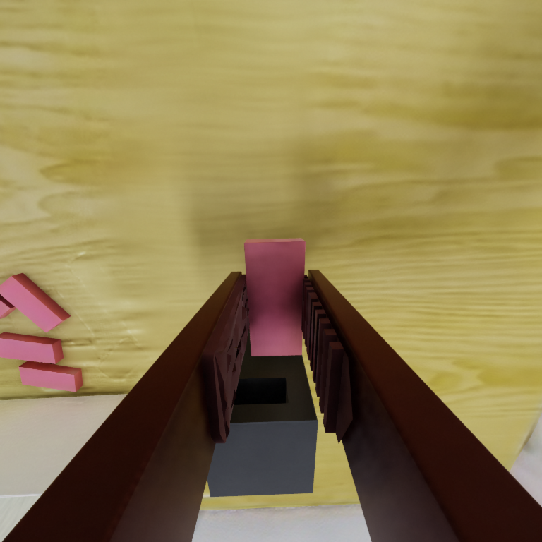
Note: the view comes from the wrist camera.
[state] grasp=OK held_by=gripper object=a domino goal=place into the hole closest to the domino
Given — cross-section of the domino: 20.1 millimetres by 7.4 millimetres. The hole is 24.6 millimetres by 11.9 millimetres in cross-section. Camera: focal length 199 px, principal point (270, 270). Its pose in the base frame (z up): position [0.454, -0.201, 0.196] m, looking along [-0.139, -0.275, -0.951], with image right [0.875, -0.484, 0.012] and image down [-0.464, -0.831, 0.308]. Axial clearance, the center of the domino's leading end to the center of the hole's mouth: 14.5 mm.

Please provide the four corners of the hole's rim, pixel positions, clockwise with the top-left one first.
(229, 379), (285, 377), (288, 403), (223, 405)

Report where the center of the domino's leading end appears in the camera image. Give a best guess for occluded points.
(276, 349)

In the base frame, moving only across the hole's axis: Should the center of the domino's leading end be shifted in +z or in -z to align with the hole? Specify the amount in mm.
+z, 6.1 mm

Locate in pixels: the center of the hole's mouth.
(256, 390)

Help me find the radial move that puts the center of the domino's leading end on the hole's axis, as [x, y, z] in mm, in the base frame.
[-7.3, 3.9, 6.1]

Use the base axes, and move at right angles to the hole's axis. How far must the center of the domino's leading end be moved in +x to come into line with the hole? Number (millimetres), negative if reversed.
-7.3

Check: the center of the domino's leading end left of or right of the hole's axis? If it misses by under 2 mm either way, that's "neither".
Right

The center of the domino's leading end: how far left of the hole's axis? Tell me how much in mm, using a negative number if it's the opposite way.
-8.5

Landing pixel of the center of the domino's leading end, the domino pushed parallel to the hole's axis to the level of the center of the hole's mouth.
(276, 377)

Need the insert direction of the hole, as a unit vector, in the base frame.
[-0.47, -0.88, 0.00]

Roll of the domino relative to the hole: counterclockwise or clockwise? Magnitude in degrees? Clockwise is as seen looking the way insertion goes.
0°

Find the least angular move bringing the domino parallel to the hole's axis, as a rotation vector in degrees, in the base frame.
[0, 0, 0]

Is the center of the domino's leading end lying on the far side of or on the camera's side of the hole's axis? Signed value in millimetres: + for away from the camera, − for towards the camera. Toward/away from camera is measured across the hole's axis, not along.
+5.8

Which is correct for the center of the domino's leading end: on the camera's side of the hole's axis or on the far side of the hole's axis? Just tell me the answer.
Far side

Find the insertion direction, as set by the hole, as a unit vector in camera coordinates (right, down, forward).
[0.02, 0.95, 0.31]
